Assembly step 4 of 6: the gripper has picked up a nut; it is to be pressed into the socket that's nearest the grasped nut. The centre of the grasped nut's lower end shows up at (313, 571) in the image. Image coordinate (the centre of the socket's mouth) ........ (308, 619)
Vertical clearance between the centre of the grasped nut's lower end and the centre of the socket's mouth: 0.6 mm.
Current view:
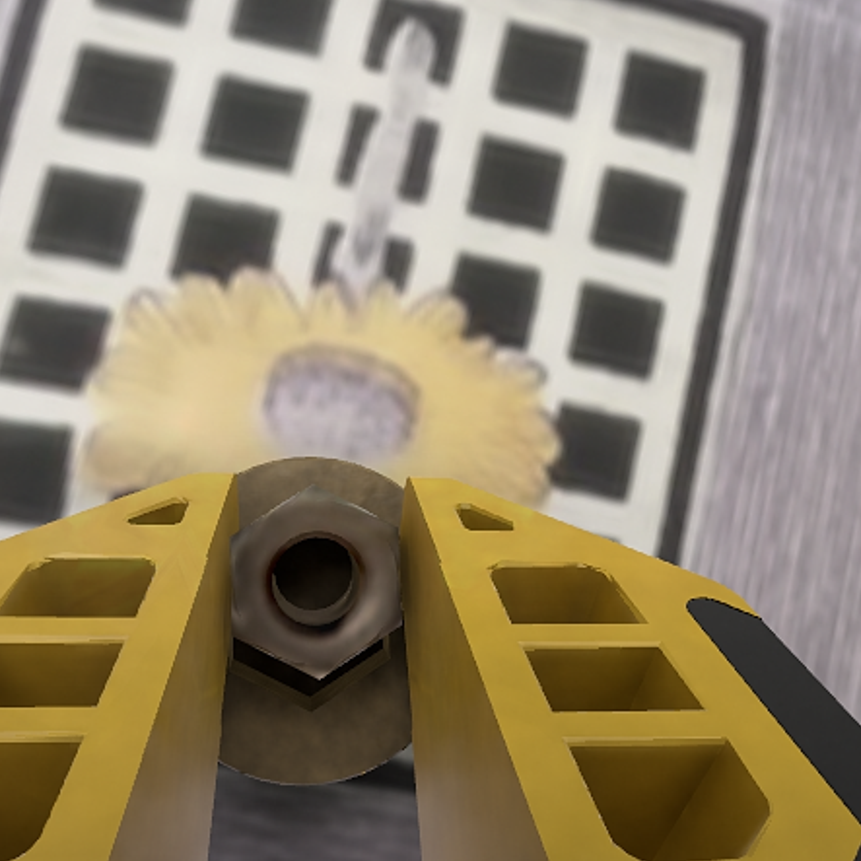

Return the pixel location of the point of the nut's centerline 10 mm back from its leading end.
(315, 579)
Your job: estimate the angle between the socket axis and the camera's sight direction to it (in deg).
9°
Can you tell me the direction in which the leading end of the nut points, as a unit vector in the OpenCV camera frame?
[-0.10, 0.10, 0.99]
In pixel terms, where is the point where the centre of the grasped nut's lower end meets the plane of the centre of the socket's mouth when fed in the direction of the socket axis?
(313, 570)
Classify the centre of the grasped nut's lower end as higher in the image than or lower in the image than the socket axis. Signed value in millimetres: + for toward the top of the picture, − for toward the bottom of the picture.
5.8
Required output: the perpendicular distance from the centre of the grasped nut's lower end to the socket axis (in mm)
5.9 mm
